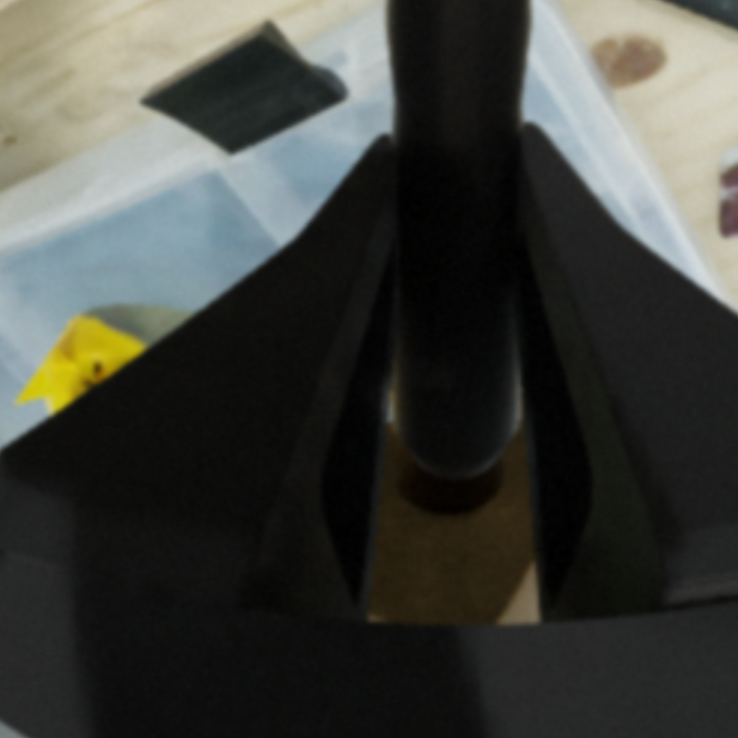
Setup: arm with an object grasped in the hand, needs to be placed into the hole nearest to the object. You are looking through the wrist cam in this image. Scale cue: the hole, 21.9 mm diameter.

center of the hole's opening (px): (448, 471)
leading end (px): (455, 449)
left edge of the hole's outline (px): (392, 472)
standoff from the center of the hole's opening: 22.8 mm
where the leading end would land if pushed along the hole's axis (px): (457, 515)
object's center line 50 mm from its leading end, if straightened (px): (448, 236)
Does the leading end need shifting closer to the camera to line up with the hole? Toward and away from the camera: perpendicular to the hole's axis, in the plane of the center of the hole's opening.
no
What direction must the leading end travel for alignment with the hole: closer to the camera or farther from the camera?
farther
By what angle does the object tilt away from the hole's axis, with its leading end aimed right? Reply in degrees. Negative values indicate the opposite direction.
-1
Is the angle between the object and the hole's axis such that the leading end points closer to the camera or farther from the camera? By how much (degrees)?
closer, 5°
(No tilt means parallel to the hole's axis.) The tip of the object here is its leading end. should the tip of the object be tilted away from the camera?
yes
